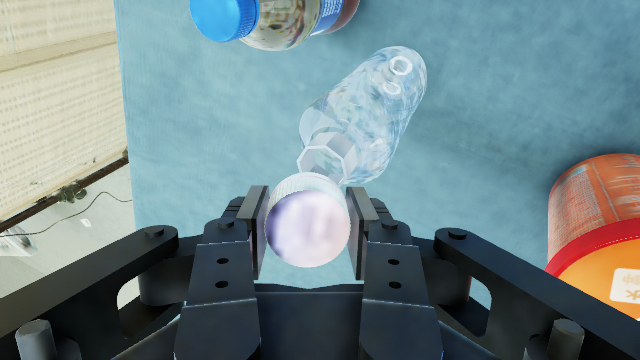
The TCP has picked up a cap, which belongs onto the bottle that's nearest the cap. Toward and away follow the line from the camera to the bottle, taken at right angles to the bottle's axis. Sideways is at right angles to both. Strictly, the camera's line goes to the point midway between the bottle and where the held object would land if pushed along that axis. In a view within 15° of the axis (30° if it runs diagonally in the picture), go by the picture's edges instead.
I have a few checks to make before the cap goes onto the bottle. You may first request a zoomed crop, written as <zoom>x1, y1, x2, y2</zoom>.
<zoom>230, 90, 430, 290</zoom>
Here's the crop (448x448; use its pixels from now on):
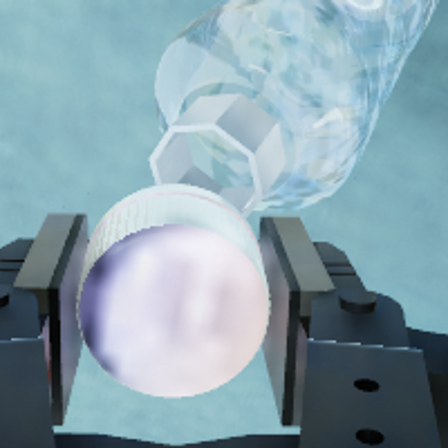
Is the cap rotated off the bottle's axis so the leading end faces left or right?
Left
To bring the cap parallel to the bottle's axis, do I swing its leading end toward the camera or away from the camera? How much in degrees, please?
25° toward
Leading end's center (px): (173, 268)
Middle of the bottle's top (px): (205, 177)
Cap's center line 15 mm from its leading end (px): (173, 301)
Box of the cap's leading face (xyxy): [86, 184, 261, 347]
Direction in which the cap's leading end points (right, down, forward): [-0.03, -0.30, 0.95]
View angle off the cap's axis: 22°
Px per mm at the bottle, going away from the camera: 3.7
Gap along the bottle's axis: 33.2 mm
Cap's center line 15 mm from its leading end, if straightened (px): (138, 316)
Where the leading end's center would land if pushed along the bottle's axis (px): (235, 184)
